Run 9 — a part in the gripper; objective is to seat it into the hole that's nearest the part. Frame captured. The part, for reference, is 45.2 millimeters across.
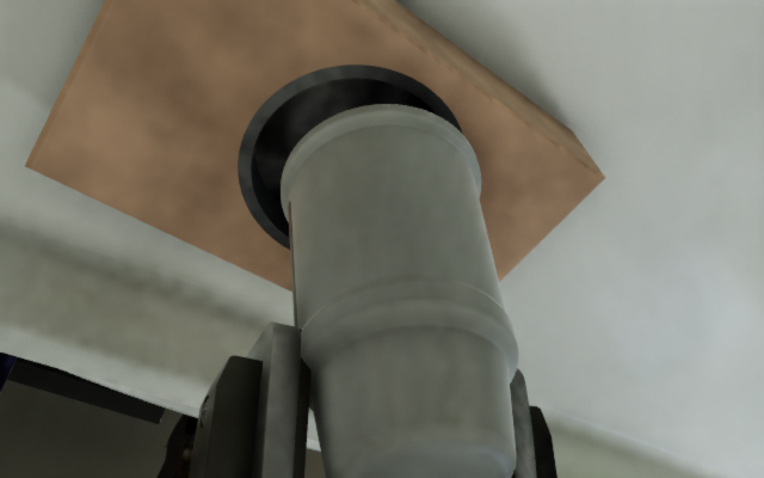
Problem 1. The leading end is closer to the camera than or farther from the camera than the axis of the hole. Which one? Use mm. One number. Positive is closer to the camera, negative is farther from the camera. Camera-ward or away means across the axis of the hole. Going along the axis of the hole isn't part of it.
0.5

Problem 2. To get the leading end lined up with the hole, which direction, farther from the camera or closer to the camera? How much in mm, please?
farther, 0.5 mm

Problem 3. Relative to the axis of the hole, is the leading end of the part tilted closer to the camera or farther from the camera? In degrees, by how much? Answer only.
closer, 8 deg

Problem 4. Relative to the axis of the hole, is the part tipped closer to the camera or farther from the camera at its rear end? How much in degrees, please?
farther, 8 deg
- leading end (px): (380, 187)
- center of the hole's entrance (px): (354, 175)
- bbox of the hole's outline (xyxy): [251, 78, 455, 255]
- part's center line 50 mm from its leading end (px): (407, 370)
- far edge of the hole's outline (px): (366, 255)
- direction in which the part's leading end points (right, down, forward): [-0.09, -0.69, 0.72]
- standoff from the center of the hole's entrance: 7.8 mm
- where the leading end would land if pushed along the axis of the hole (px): (377, 170)
